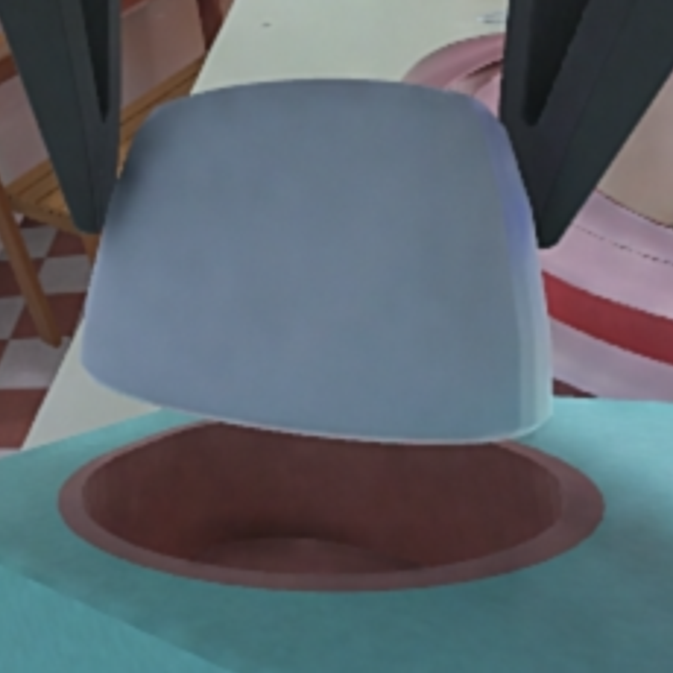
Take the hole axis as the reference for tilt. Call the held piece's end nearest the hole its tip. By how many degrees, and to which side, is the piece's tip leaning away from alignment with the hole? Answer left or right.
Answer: 10 degrees, left
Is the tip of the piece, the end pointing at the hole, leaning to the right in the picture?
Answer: No
